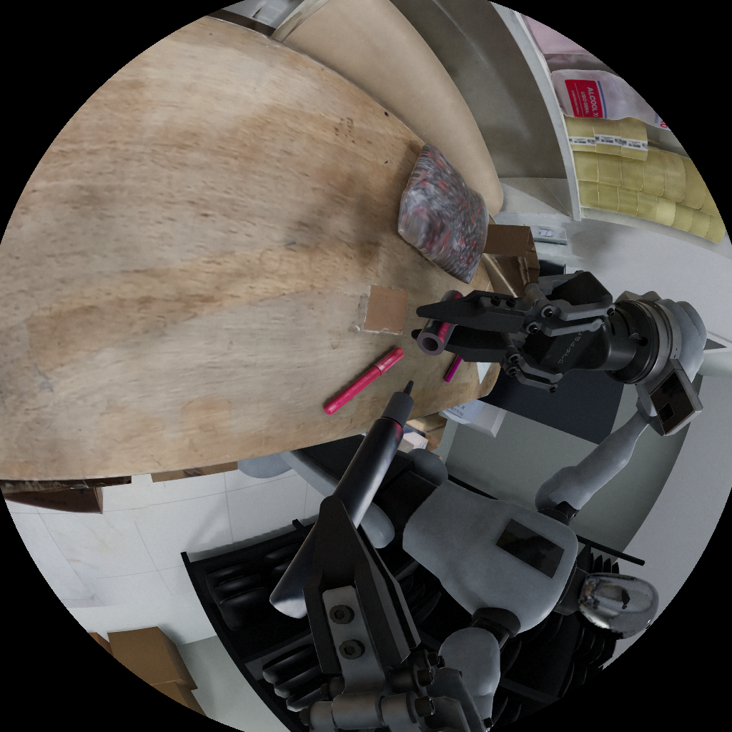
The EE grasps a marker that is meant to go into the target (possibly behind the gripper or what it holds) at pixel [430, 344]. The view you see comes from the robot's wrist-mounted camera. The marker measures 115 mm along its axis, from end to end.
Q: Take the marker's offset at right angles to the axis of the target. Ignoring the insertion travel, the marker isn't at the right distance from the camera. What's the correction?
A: Bring it closer to the camera.
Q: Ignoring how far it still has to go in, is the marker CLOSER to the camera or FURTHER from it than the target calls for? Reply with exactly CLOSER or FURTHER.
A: FURTHER
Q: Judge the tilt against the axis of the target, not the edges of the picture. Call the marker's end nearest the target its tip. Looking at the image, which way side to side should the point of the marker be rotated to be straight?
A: Right
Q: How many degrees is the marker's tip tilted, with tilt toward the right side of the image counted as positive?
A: -3°
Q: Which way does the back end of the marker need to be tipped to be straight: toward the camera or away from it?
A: The back end needs to be tipped away from the camera.
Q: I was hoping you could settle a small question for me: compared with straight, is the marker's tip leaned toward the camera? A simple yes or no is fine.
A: No
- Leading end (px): (411, 382)
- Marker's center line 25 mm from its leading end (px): (392, 420)
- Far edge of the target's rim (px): (427, 349)
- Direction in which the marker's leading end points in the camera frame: [0.44, -0.65, 0.62]
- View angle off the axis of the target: 45 degrees
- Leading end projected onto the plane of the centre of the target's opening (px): (426, 355)
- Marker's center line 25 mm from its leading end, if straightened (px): (388, 420)
